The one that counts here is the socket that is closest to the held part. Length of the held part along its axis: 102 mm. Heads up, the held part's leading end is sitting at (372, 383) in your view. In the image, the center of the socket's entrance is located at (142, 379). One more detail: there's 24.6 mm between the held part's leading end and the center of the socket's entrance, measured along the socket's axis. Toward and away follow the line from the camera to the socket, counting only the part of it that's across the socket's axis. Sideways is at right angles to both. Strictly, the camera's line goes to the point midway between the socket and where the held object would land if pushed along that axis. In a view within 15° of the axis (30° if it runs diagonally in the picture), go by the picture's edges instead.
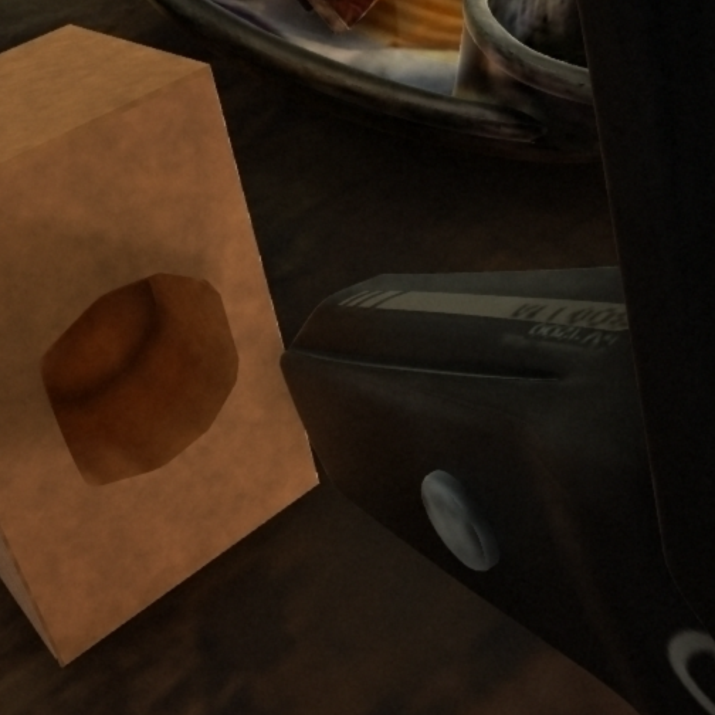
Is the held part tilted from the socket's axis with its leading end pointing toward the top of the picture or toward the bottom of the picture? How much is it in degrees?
Down, 6°
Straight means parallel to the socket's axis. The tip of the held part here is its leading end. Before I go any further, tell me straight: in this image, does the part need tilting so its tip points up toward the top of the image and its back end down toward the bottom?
Yes
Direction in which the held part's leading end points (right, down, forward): [-0.34, 0.03, 0.94]
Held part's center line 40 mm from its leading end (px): (577, 442)
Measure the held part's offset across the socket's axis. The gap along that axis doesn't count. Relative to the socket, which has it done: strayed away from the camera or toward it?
away
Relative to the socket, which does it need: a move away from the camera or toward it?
toward
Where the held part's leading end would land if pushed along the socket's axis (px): (263, 317)
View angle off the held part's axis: 30°
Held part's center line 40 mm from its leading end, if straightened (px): (636, 543)
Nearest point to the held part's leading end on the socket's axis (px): (240, 459)
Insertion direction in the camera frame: [-0.54, -0.26, 0.80]
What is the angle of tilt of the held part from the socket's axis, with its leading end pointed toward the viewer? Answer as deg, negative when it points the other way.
-21
